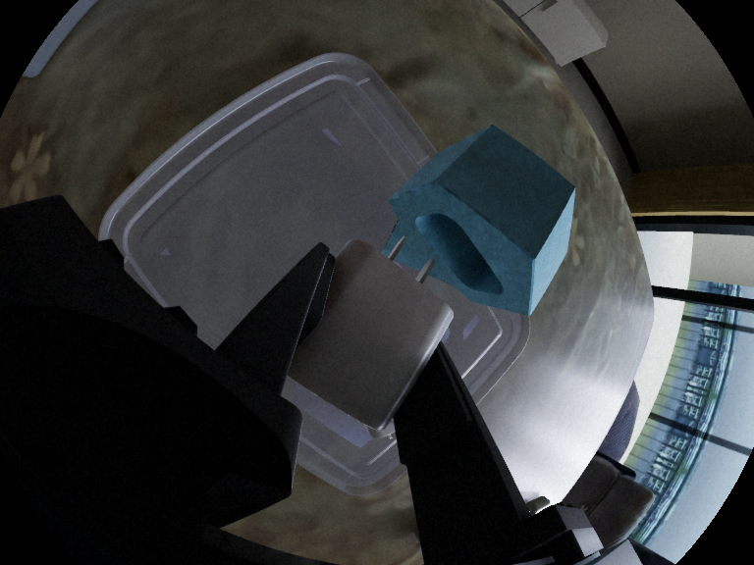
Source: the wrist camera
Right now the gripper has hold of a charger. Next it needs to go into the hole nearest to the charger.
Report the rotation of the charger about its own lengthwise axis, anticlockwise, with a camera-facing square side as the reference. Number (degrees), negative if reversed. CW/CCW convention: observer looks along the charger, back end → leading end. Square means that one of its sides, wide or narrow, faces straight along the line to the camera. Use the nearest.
-11
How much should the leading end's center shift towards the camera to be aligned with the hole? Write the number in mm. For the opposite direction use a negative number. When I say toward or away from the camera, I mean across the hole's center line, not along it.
-10.5
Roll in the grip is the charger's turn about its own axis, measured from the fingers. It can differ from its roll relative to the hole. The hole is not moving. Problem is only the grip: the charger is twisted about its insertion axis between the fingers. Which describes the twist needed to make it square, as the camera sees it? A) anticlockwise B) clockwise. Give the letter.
B
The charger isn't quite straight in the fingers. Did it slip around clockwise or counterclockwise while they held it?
It slipped around counterclockwise, 10 degrees.
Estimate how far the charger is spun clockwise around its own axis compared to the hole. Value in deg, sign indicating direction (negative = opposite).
-13
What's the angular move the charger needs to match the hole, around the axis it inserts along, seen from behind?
13 degrees clockwise
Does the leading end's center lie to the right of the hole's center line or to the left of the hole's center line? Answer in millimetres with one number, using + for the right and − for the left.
-13.5
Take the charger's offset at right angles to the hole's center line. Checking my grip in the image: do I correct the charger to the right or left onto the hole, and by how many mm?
Right, 13.5 mm
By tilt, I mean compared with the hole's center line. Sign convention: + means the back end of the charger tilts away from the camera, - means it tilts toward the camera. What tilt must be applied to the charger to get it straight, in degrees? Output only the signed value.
+7
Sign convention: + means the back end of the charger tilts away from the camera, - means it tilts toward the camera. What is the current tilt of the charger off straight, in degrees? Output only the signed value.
-7
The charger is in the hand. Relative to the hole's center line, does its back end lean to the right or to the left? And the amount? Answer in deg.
8 degrees right
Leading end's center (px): (418, 248)
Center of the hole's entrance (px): (459, 256)
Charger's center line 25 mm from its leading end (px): (381, 305)
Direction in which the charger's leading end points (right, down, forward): [0.54, -0.79, 0.30]
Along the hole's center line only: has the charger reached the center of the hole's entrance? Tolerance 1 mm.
No
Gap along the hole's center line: 12.8 mm
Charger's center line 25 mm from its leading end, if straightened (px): (371, 300)
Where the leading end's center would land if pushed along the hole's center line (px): (440, 224)
